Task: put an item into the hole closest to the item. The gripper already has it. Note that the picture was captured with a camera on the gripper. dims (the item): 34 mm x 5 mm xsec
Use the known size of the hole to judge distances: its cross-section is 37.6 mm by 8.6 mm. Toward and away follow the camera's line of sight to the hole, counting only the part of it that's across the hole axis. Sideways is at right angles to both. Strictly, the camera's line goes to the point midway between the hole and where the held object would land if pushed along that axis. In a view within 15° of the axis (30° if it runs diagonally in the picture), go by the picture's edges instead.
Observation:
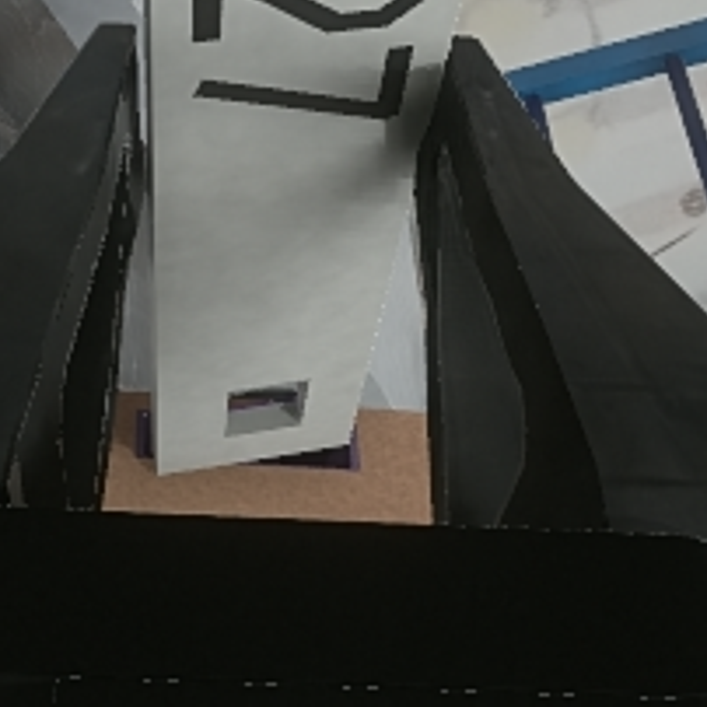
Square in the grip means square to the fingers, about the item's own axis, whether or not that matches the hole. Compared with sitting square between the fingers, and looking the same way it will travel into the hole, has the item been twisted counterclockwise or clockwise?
counterclockwise
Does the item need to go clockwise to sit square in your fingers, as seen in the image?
Yes
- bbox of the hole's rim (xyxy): [143, 411, 352, 469]
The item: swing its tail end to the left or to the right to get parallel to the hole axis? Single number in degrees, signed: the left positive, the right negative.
-7.7
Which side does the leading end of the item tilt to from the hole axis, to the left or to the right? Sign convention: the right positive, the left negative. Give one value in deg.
7.7
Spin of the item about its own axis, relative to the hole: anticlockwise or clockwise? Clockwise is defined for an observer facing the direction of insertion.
anticlockwise
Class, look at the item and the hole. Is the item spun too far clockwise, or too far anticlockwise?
anticlockwise
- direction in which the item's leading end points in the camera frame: [-0.08, 0.62, 0.78]
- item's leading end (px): (251, 447)
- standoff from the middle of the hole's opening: 3.5 mm
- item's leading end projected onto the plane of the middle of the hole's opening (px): (246, 456)
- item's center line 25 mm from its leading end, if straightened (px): (285, 375)
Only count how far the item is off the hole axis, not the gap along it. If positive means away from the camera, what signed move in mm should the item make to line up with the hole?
+2.9 mm
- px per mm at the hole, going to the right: 5.6
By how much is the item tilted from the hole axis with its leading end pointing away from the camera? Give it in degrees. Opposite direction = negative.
7.1
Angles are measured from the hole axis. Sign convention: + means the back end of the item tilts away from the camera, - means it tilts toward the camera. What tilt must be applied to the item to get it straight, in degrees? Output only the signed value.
+7.1
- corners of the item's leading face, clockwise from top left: (152, 449), (342, 418), (348, 444), (156, 476)
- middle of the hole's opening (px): (249, 440)
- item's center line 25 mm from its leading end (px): (259, 382)
